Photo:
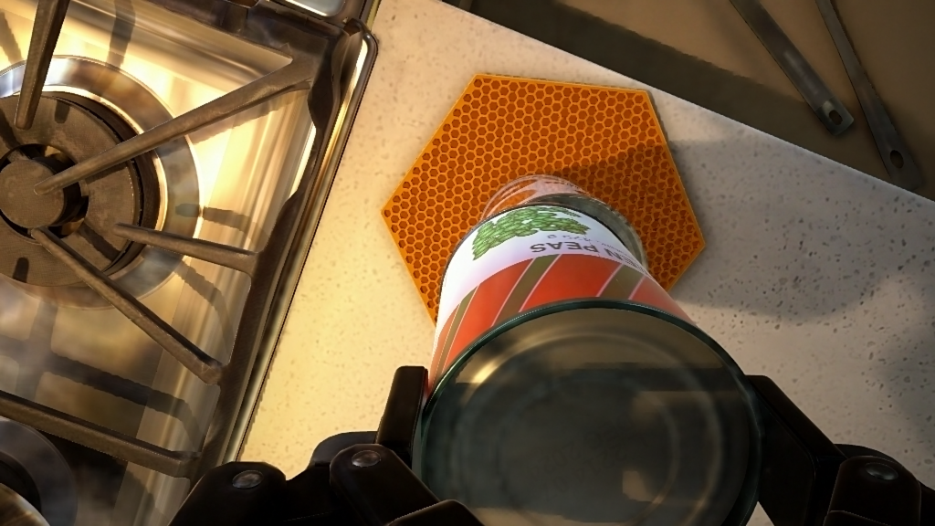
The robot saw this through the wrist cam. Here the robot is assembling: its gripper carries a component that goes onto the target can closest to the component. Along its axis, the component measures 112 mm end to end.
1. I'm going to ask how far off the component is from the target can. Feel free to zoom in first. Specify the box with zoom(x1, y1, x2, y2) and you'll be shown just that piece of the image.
zoom(230, 36, 720, 526)
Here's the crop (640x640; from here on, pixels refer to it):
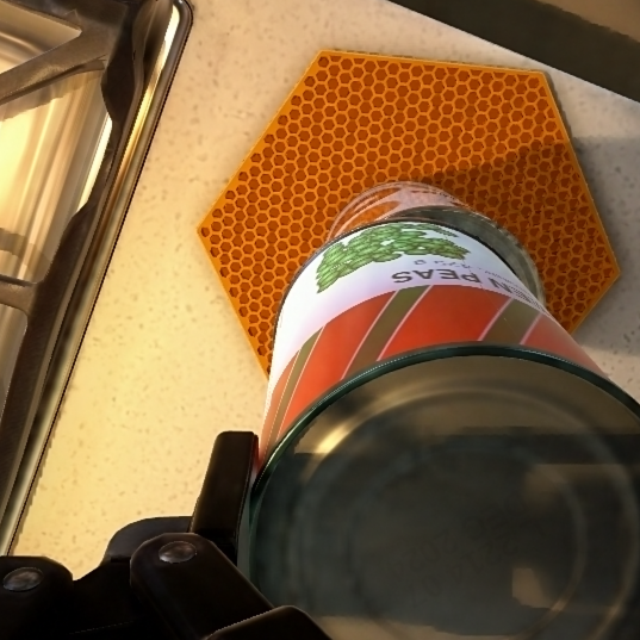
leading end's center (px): [403, 346]
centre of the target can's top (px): [433, 317]
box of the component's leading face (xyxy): [272, 216, 535, 465]
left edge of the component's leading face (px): [272, 345]
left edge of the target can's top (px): [320, 317]
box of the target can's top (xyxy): [321, 205, 546, 424]
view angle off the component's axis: 19°
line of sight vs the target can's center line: 15°
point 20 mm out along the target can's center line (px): [441, 332]

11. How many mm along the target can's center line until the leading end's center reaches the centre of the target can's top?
Hard to tell from nearly end-on: about 12 to 42 mm. A look from the side would help.
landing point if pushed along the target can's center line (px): [393, 317]
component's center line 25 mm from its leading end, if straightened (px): [412, 370]

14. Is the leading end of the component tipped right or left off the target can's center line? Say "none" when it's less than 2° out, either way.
none

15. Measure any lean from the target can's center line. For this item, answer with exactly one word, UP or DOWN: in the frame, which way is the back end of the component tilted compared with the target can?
DOWN

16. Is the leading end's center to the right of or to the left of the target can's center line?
left

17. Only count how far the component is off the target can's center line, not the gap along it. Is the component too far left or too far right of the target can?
left
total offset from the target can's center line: 13.2 mm
